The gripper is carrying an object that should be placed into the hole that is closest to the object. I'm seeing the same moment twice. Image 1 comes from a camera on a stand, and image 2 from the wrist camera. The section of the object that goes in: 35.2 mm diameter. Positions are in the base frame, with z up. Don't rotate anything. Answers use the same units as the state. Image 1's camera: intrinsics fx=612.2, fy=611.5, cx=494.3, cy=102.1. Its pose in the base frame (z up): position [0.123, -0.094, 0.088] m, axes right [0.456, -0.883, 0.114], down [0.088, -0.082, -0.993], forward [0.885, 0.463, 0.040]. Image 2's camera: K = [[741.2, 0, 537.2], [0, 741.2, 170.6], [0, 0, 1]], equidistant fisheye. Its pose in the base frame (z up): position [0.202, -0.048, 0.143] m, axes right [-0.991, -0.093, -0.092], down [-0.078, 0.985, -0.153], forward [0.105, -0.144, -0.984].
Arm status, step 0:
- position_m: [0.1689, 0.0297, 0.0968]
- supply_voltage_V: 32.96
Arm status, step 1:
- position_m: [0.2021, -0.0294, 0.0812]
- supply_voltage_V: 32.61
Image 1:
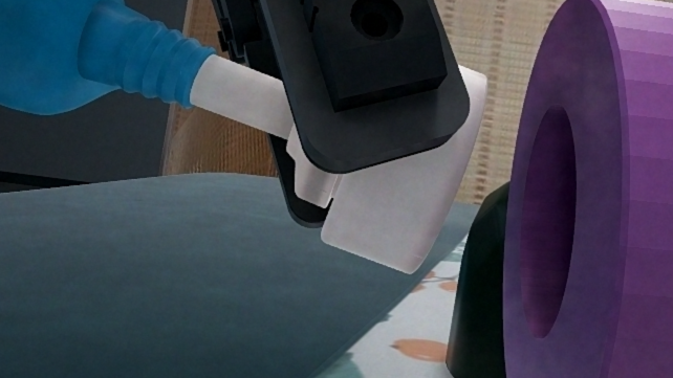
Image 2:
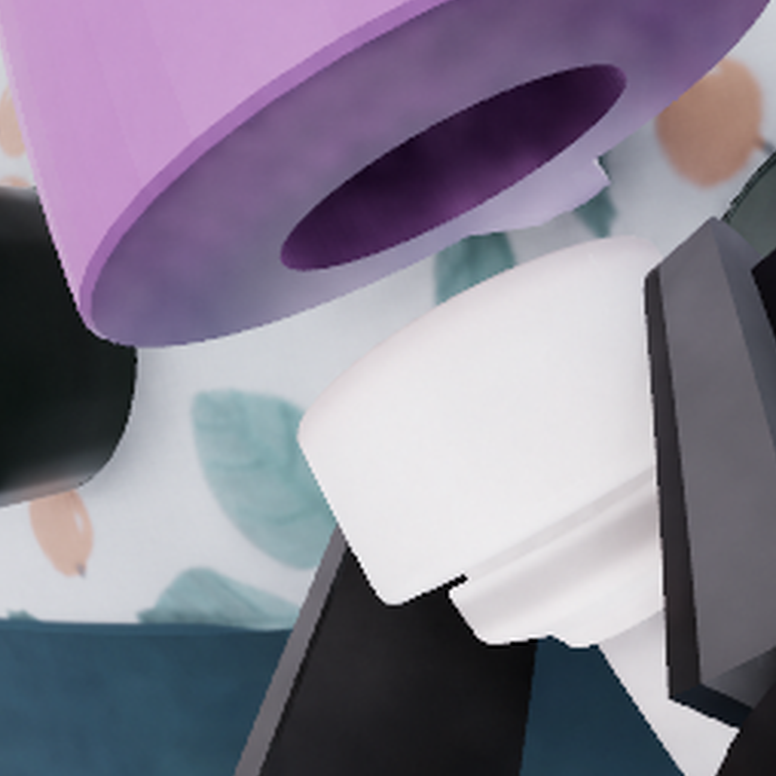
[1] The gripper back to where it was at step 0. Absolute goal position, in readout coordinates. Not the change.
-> [0.1689, 0.0297, 0.0968]
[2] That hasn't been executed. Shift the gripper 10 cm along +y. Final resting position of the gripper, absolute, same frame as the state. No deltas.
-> [0.2021, 0.0706, 0.0812]
